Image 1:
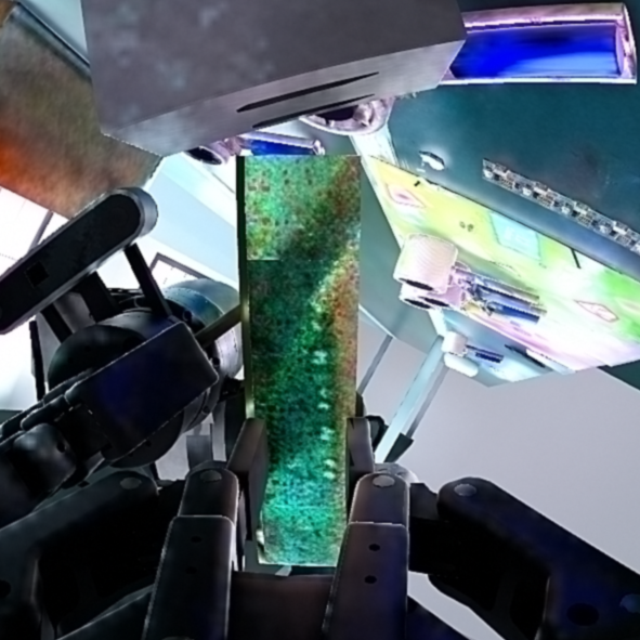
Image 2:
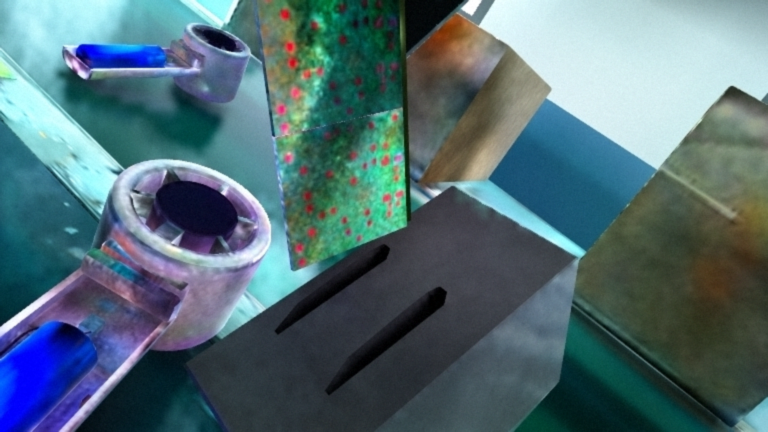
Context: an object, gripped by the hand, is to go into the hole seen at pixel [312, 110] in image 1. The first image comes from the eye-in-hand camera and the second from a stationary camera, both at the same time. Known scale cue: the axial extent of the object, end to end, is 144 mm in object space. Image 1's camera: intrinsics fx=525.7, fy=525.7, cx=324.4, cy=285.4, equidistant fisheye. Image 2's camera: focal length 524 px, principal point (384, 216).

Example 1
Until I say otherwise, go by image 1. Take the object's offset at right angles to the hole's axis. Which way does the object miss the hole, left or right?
left
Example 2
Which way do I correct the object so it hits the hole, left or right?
right
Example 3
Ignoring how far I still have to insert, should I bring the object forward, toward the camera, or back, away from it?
I should bring it back.
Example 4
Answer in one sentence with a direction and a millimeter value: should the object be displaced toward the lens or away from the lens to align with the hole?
It should be displaced 2.6 mm away from the lens.
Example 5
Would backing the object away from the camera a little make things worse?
No
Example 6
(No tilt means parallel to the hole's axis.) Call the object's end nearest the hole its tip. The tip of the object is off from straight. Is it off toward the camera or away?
toward
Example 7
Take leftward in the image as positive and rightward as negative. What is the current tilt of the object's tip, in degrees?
-14°
